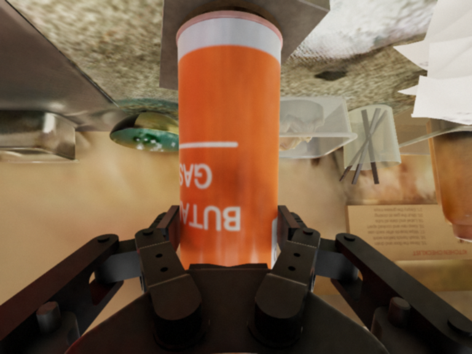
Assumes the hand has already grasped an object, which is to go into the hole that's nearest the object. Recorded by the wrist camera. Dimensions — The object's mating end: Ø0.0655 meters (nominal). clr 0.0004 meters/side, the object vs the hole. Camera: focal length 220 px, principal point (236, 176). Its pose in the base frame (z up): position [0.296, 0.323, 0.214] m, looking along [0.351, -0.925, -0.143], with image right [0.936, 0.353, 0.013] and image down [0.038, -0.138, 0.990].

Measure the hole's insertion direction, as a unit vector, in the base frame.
[0.00, 0.00, -1.00]

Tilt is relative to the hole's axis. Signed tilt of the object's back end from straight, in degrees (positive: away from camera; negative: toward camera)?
+12°

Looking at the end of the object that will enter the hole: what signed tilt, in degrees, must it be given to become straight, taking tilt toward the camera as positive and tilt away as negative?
-12°

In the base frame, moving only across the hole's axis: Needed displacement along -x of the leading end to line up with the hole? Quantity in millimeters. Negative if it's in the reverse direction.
-6.3

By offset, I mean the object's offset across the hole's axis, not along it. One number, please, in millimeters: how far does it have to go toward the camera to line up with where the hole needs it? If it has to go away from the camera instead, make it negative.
-17.9 mm

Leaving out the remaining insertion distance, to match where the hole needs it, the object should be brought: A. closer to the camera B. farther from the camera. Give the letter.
B

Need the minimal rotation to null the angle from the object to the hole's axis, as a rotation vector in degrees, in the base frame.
[-12, -3, 0]

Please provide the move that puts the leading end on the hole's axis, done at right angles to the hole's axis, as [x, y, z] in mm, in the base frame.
[6.3, -16.7, 0.0]

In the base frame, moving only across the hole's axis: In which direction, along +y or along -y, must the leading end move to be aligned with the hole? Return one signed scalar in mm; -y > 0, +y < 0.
16.7

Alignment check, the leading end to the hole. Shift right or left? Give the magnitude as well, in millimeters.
Right, 0.3 mm

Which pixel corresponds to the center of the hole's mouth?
(230, 47)

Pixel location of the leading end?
(229, 44)

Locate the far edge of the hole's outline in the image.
(230, 75)

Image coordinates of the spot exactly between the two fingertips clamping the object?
(228, 218)

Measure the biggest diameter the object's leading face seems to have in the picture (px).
106 px

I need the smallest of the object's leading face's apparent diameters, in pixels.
57 px

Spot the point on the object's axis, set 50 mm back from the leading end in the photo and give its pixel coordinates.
(229, 124)

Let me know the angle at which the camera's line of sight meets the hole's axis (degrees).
51°

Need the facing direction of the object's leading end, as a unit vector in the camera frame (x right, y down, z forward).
[0.01, -1.00, -0.07]

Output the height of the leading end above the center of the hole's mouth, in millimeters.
12.1 mm

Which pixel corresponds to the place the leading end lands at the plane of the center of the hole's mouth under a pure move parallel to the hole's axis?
(229, 27)

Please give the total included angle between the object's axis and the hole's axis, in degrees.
12°
